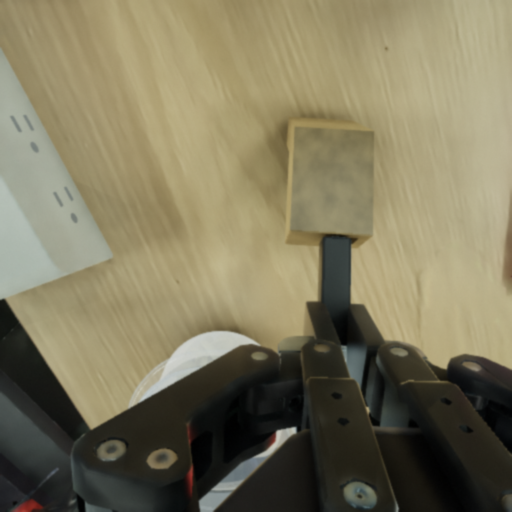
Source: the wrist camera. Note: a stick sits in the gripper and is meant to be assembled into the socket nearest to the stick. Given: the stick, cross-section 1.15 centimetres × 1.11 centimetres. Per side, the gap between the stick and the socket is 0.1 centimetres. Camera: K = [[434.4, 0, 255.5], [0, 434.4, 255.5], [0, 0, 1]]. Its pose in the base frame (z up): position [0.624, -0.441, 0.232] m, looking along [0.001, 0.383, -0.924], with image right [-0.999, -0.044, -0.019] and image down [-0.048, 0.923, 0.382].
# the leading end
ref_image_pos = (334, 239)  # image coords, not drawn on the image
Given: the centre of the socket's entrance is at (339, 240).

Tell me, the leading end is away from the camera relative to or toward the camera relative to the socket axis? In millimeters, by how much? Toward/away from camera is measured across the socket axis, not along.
toward, 8 mm
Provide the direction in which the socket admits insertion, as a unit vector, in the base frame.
[-0.01, -0.84, -0.54]
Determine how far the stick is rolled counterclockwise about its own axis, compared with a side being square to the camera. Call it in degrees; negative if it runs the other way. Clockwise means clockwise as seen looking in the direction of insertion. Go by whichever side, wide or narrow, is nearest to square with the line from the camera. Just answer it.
-10
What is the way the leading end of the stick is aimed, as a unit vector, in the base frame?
[0.00, -0.84, -0.54]
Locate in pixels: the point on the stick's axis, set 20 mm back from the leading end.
(334, 288)
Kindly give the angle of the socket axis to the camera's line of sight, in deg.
77°
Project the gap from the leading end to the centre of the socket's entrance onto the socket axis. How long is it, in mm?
1 mm
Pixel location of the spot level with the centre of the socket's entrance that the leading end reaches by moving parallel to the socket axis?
(335, 236)
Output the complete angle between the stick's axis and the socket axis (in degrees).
0°
